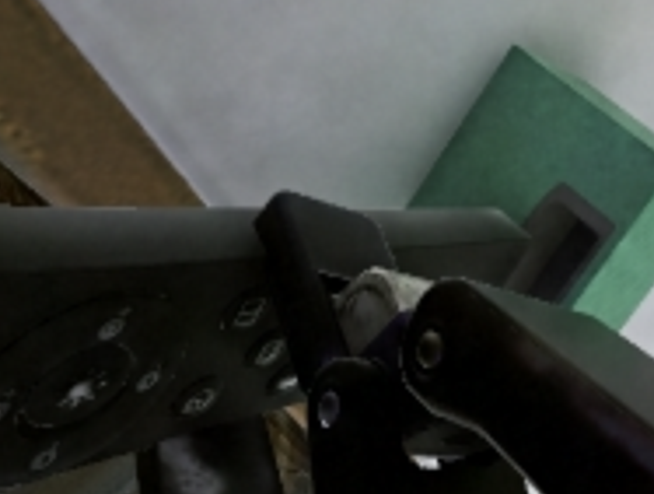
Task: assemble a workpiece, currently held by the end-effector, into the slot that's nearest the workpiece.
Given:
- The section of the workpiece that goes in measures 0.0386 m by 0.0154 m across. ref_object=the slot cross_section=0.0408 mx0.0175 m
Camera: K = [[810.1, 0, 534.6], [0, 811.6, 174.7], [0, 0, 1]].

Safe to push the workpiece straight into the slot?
Not yet. Swing the workpiece's rear end 4° up in the image, pivoting on its leading end. Move the workpiece 14.9 mm closer to the camera. Then slide it straight in.
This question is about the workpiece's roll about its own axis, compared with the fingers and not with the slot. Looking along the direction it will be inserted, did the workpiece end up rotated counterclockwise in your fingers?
Yes
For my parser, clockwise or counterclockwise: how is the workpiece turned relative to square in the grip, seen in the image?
counterclockwise
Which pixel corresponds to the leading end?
(476, 280)
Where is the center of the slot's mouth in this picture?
(530, 278)
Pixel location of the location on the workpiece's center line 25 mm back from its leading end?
(421, 288)
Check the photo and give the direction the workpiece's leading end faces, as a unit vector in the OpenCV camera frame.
[0.46, 0.04, 0.89]
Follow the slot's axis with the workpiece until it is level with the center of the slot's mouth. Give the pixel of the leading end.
(480, 280)
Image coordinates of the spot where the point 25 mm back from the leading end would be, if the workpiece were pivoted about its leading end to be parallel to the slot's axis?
(420, 280)
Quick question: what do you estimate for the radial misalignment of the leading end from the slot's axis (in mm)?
14.9
